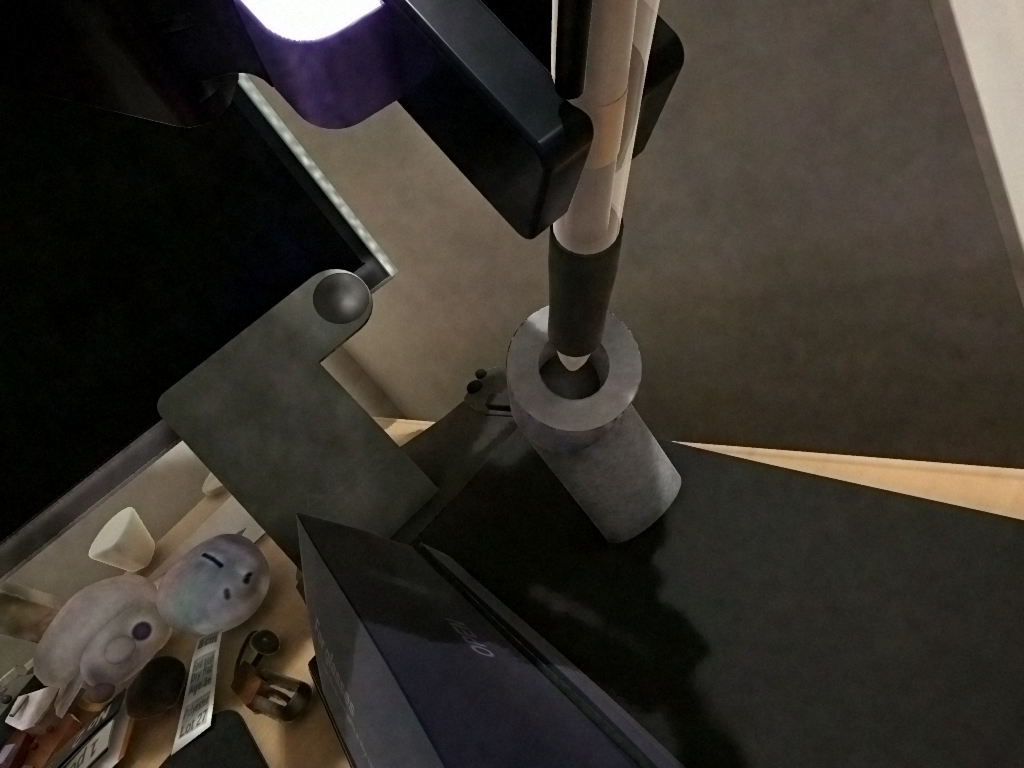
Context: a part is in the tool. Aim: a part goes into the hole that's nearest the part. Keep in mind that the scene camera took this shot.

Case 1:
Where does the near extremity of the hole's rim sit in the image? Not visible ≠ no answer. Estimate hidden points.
(563, 398)
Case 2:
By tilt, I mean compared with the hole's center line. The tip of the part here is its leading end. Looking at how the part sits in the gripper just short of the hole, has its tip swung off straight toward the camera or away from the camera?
Its tip has swung 6° toward the camera.
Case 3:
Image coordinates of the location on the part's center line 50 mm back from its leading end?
(581, 245)
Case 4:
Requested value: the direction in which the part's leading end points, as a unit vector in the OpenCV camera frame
[0.06, 0.33, 0.94]
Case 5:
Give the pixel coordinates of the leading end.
(572, 363)
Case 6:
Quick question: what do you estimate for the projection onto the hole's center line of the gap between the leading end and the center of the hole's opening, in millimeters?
2.3 mm
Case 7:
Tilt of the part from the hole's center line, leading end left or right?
Right
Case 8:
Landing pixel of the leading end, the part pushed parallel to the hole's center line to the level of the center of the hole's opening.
(572, 366)
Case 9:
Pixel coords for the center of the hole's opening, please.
(573, 364)
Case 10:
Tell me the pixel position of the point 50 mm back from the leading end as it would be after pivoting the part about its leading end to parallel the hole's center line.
(597, 279)
